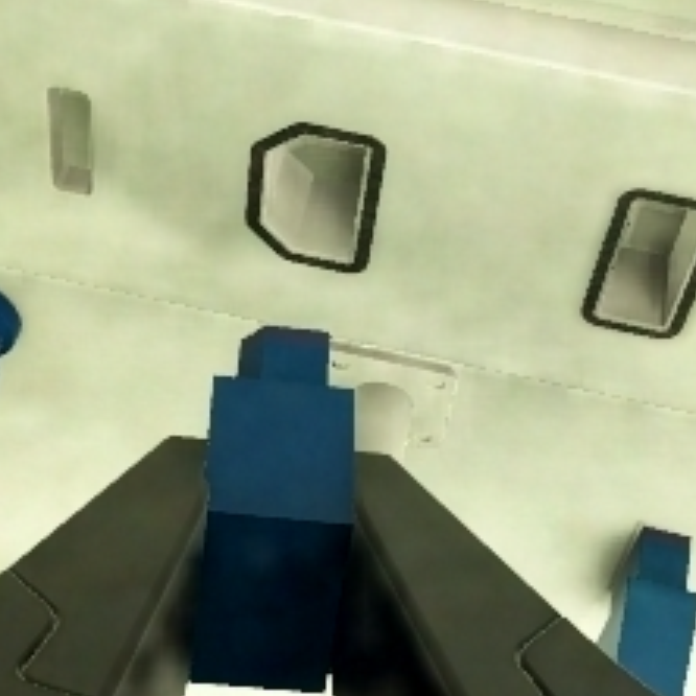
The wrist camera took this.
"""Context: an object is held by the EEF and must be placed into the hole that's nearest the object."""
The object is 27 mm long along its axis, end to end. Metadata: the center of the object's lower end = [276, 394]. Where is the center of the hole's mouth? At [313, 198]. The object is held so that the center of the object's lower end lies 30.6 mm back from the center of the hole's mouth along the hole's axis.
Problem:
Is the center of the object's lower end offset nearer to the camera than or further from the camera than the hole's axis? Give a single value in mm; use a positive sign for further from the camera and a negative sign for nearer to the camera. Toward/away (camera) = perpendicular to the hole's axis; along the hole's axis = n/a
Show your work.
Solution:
Leading end at [276, 394], hole at [313, 198]
Gap along the axis ≈ 30.6 mm
Pushed straight in, it lands at [338, 163]
Its miss has a component of 40.5 px nearer to the camera
Scale that way ≈ 6.23 px/mm
Offset = 40.5 / 6.23 = 6.5 mm
Answer: -6.5
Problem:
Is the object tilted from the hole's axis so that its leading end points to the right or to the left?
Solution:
Left
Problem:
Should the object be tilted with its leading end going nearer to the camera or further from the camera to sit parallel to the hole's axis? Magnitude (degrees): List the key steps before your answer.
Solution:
If it were straight, the object would be seen about 56° from end-on
It's seen about 41° from end-on
Its rear end leans 56 - 41 = 15° nearer to the camera, so its leading end points further from the camera
Answer: 15° nearer
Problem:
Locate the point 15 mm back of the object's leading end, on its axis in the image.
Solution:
[271, 507]
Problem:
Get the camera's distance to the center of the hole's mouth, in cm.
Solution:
18.6 cm
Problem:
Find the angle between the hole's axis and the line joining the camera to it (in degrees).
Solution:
49
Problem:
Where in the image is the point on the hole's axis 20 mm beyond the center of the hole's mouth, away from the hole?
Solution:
[274, 342]
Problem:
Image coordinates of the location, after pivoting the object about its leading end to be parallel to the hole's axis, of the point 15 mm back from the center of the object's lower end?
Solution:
[241, 529]
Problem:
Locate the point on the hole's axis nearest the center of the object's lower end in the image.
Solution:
[251, 427]
